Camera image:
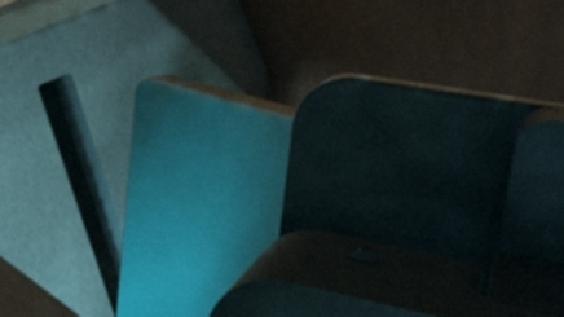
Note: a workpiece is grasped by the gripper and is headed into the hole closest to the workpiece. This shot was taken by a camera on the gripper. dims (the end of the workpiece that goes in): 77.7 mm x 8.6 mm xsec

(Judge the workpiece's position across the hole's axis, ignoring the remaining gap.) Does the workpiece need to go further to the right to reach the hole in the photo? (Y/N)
Y
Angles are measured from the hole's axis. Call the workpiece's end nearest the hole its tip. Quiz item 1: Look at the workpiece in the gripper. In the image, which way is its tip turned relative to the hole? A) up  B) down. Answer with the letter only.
A
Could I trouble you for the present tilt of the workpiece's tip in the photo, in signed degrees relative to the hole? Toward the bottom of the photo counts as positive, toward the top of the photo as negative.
-4°
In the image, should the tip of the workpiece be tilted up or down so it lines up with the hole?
down
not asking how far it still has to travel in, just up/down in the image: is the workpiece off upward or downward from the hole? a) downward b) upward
b
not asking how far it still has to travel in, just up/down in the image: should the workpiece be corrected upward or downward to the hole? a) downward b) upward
a
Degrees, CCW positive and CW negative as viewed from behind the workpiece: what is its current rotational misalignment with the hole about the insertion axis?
-21°
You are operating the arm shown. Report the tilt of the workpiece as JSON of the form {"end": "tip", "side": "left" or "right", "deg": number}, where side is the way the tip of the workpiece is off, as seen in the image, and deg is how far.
{"end": "tip", "side": "left", "deg": 18}
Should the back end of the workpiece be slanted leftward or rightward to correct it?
It should be slanted leftward.
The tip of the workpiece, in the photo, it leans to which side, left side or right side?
left
